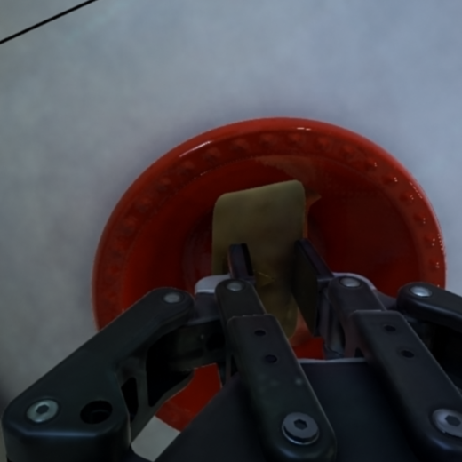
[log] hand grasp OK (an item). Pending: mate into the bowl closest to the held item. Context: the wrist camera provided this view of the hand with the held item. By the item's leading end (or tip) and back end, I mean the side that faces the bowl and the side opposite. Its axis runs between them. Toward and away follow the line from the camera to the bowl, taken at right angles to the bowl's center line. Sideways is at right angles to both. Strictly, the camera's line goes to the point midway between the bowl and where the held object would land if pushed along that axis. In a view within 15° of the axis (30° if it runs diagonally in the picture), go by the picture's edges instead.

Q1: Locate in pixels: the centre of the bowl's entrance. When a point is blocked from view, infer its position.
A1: (274, 303)
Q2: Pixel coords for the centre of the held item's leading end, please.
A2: (256, 264)
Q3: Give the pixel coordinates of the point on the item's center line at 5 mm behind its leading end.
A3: (259, 269)
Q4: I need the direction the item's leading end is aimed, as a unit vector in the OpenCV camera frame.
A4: [-0.07, -0.31, 0.95]
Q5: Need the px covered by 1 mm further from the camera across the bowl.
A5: 2.2
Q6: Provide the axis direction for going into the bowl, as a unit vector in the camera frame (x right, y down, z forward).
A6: [-0.06, -0.25, 0.97]
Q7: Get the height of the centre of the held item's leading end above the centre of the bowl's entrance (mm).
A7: 3.4 mm
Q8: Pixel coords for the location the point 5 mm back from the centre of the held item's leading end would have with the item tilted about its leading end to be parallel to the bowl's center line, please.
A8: (258, 268)
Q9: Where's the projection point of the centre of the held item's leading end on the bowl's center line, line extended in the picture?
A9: (276, 306)
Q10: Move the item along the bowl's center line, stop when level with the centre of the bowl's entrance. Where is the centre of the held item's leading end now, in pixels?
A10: (254, 260)
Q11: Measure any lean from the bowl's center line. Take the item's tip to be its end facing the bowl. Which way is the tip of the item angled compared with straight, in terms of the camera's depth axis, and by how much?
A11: Toward the camera, 3°
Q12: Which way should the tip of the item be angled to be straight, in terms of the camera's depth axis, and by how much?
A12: Away from the camera, 3°
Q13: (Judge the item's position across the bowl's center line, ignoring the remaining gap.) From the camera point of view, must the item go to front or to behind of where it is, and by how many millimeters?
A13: To behind, 20.6 mm
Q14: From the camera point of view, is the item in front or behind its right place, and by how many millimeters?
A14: In front, 20.6 mm
